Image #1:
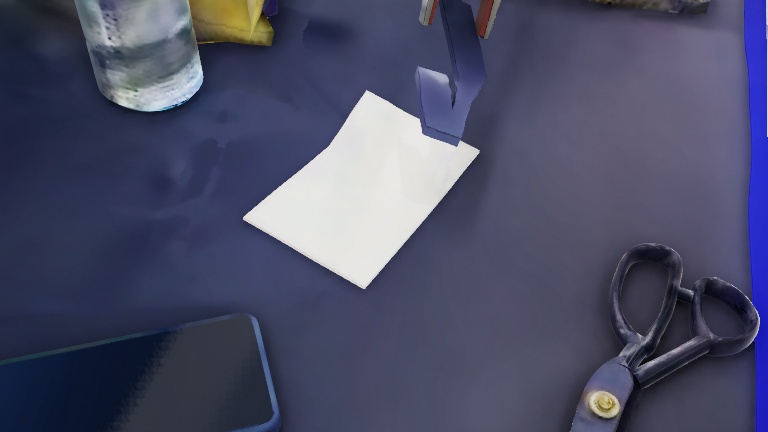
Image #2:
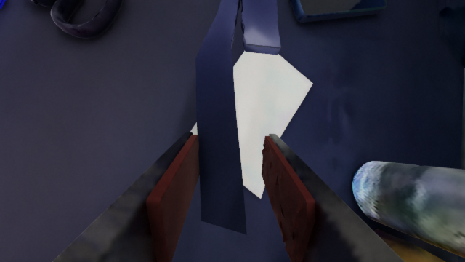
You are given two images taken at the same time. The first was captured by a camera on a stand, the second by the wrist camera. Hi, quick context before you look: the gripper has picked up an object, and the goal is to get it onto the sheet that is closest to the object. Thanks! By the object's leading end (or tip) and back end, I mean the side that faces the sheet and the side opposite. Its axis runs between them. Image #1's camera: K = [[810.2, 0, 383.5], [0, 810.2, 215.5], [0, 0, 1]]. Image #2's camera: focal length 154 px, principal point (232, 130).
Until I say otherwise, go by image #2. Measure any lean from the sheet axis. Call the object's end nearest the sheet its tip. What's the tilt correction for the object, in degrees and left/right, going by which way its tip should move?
13° left
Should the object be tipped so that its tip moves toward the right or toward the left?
Its tip should move toward the left.
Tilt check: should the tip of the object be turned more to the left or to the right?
left
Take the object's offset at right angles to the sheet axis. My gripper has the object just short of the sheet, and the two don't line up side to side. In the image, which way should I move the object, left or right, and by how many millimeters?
Right, 50 mm
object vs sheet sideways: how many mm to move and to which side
50 mm, right
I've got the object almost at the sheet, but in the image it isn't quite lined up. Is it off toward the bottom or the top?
bottom
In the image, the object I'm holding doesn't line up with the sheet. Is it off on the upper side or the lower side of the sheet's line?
lower
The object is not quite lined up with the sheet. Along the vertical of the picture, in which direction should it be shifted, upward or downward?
Upward
